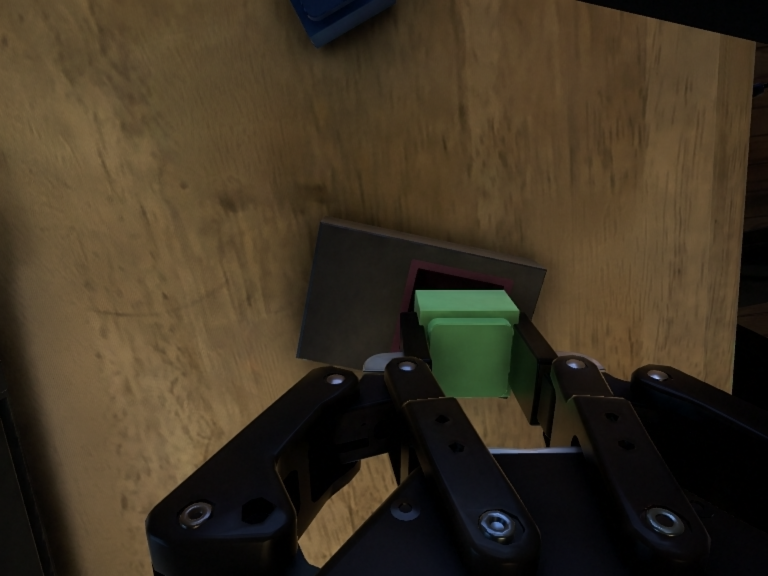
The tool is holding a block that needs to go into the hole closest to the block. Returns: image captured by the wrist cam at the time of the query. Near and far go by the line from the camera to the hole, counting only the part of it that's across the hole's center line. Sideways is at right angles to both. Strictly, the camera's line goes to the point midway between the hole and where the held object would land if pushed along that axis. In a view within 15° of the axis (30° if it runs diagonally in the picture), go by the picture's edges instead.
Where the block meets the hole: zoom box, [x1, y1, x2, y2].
[340, 240, 530, 430]
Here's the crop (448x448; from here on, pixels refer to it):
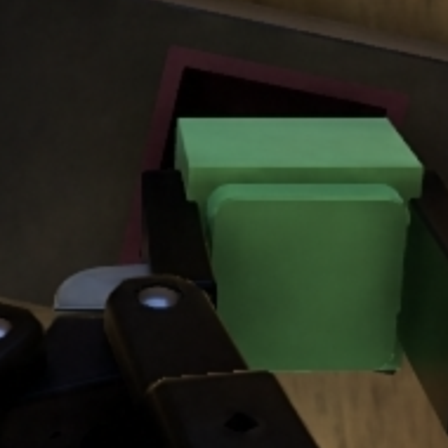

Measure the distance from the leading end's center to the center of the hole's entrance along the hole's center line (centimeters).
0.56

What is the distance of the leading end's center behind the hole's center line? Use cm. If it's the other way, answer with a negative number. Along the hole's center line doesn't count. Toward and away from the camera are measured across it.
0.32

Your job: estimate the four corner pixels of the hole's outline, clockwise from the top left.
(183, 65), (387, 108), (333, 296), (138, 257)

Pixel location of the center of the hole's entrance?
(260, 184)

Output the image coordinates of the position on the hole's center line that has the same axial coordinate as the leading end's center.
(265, 196)

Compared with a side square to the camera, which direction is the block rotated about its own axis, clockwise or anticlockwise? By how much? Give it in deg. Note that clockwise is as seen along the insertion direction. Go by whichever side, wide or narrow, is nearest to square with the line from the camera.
23.3 deg clockwise

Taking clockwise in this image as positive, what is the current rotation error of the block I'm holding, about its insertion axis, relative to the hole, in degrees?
-11.4°

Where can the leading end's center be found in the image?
(276, 213)

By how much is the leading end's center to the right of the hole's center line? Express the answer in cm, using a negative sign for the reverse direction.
0.05

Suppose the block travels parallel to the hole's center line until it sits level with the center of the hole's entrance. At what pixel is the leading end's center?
(270, 201)

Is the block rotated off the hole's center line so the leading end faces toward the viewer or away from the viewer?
Toward

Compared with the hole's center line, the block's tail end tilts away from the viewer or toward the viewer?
Away

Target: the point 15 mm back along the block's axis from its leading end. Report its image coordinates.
(293, 257)
